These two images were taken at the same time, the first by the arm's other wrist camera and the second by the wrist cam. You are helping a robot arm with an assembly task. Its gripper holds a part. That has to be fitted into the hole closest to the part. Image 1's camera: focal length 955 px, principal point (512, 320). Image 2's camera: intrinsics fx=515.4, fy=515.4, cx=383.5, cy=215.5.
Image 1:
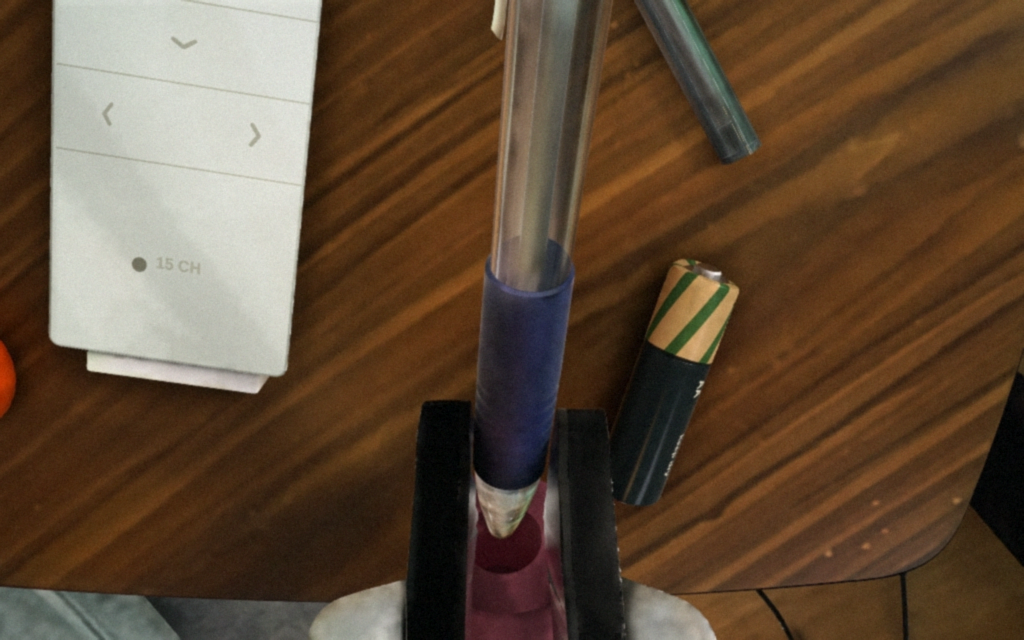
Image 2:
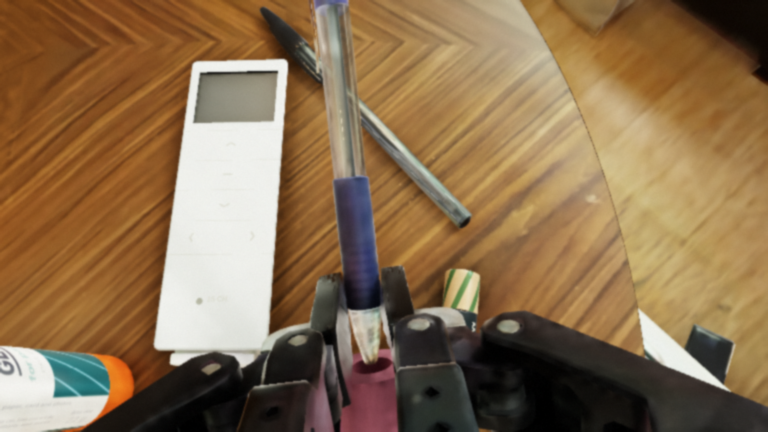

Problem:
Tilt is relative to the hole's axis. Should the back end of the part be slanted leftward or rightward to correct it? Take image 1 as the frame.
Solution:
It should be slanted leftward.
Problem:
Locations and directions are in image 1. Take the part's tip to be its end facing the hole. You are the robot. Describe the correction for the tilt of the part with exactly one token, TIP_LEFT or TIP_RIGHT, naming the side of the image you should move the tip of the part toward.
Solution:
TIP_RIGHT
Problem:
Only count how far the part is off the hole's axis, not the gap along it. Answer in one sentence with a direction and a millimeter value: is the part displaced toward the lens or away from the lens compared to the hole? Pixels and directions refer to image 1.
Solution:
It is displaced 1.6 mm away from the lens.
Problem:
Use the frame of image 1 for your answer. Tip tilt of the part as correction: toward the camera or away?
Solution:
As correction, the tip should be tilted 5° toward the camera.
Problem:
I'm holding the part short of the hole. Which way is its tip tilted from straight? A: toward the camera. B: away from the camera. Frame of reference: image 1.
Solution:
B
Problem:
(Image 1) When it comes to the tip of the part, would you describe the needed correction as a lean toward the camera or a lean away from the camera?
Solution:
Toward
